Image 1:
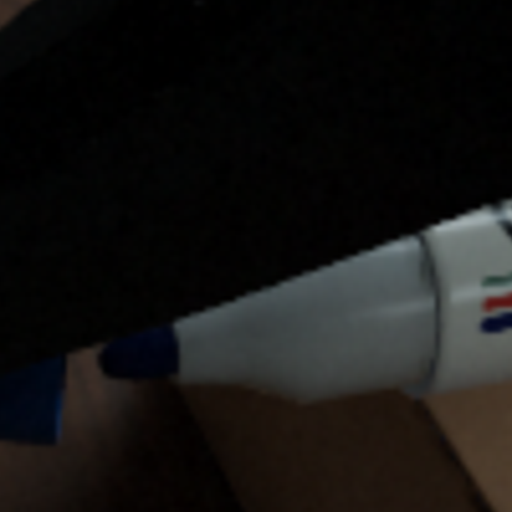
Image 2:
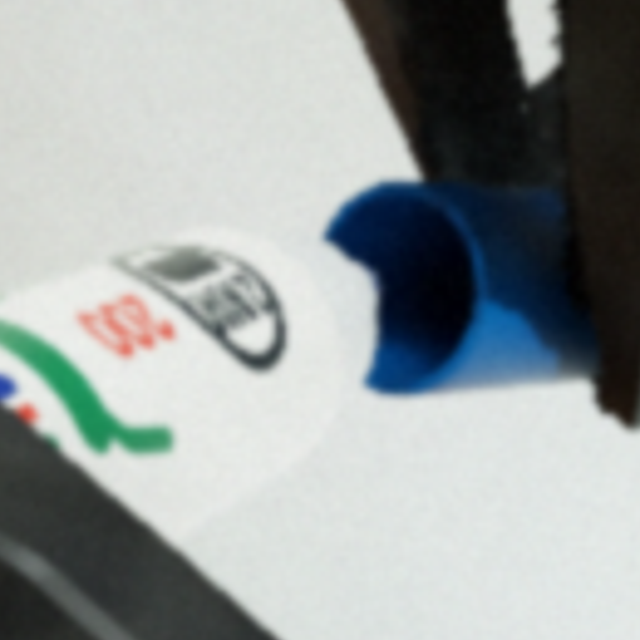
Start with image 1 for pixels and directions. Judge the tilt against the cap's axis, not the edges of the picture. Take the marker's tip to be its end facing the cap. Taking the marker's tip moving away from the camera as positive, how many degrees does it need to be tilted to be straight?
12°
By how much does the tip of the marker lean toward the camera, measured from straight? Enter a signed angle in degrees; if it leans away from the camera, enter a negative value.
12°
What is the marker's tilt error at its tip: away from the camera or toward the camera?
The tip is off by 12° toward the camera.
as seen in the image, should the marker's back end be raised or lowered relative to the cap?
it should be lowered.
